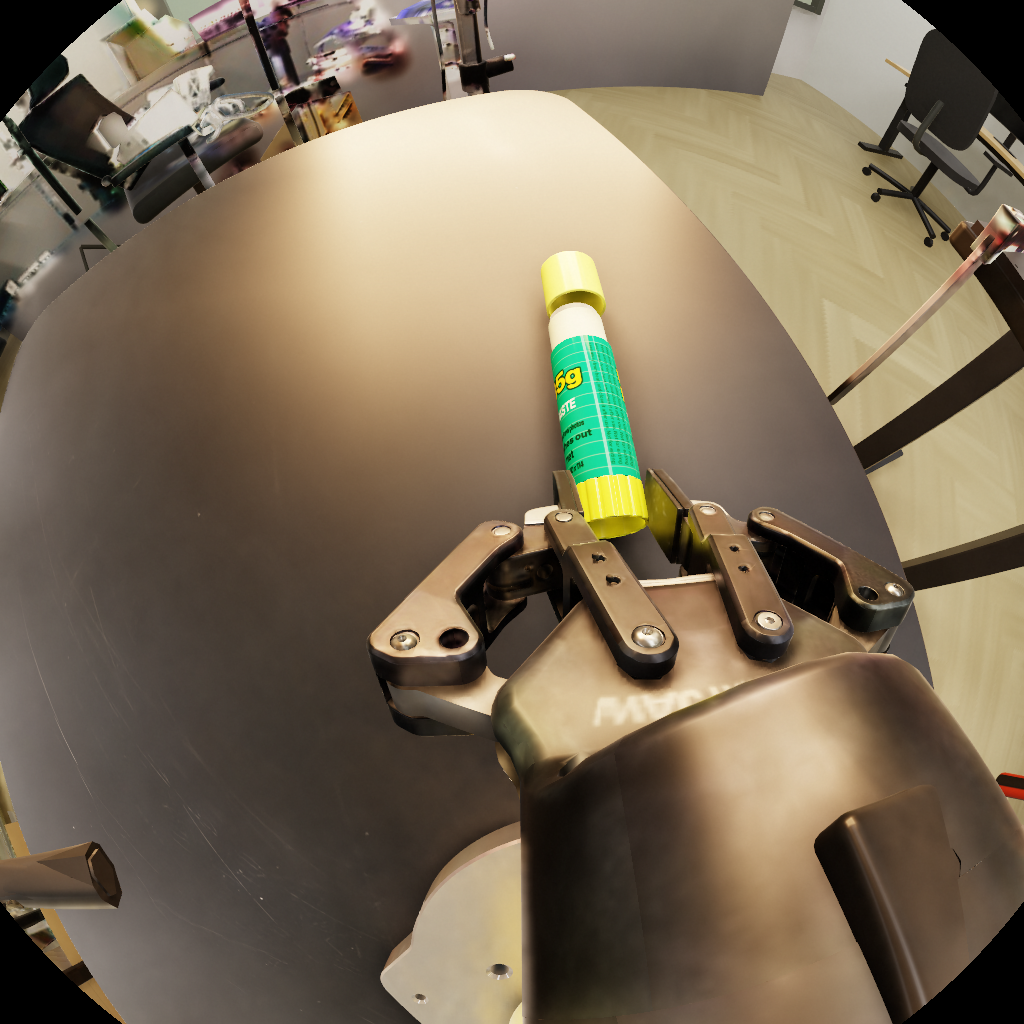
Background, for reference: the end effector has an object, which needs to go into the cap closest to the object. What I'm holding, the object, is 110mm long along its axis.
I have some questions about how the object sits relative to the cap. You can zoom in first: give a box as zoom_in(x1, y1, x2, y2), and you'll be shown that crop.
zoom_in(440, 250, 690, 500)
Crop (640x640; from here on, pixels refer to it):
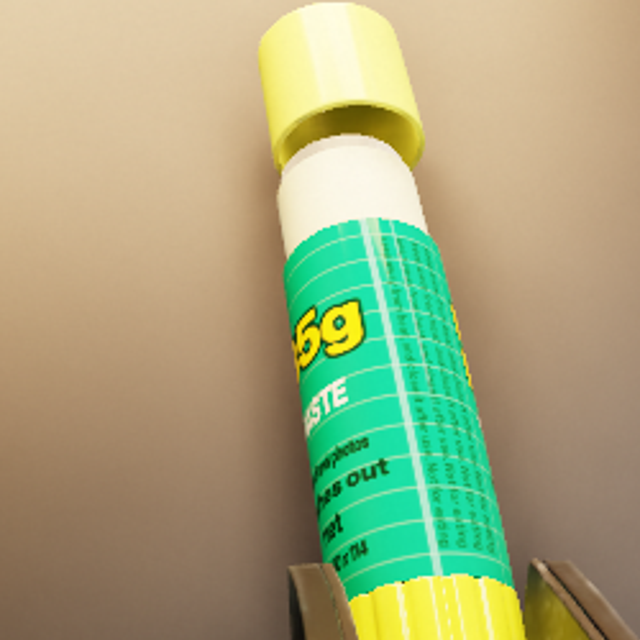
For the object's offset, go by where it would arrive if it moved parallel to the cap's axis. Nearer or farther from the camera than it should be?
farther
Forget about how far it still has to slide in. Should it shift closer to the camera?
Yes
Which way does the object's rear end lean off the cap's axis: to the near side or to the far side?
Near side
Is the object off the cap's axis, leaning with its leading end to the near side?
No
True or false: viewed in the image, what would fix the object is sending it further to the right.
True
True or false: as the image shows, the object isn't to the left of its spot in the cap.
False
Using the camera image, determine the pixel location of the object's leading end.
(342, 177)
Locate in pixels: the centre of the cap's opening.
(349, 151)
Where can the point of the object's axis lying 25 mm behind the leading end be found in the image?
(362, 272)
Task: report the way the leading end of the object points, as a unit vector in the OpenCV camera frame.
[-0.07, -0.94, 0.34]
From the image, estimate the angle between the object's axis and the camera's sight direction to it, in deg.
46.5°
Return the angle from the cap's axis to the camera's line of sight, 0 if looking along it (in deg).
49.8°
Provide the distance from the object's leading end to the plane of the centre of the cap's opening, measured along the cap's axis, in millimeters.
4 mm
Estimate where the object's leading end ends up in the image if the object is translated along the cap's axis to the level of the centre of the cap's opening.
(339, 162)
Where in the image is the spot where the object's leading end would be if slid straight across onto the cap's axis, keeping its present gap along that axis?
(352, 166)
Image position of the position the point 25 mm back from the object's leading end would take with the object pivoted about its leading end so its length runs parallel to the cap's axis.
(362, 278)
